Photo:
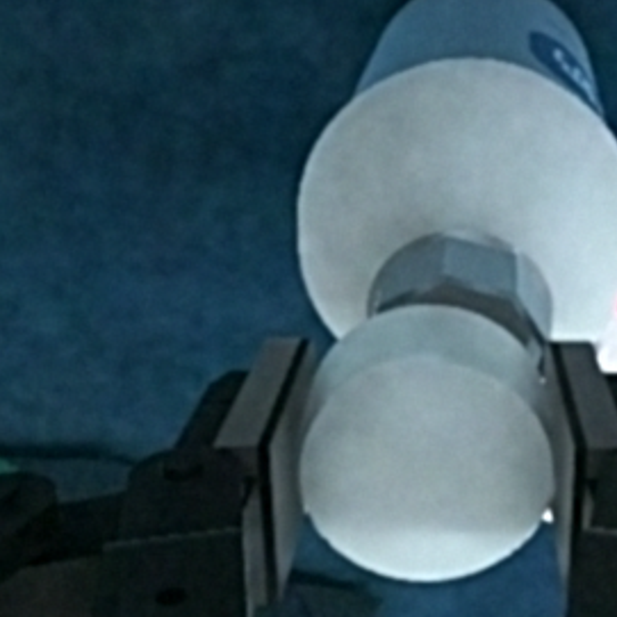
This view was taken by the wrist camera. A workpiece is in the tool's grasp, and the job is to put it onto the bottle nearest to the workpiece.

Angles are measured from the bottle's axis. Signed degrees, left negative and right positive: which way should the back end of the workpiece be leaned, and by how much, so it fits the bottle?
-3°
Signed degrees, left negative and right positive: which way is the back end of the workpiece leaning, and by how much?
+3°
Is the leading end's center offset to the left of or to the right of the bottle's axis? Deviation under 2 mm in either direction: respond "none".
left
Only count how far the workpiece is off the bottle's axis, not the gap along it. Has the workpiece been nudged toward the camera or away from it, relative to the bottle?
Away from it
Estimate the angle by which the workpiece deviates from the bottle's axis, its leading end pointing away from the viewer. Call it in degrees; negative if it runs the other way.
7
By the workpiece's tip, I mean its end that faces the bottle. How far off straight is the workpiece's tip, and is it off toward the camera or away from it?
7°, away from the camera
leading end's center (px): (428, 415)
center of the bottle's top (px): (455, 359)
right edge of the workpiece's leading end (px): (546, 424)
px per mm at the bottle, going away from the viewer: 5.4
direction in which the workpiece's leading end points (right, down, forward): [-0.04, -0.36, 0.93]
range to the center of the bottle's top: 16.1 cm
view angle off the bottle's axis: 32°
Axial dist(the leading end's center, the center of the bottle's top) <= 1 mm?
no
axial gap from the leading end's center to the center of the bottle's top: 10.4 mm
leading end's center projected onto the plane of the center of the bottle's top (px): (433, 377)
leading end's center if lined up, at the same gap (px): (451, 396)
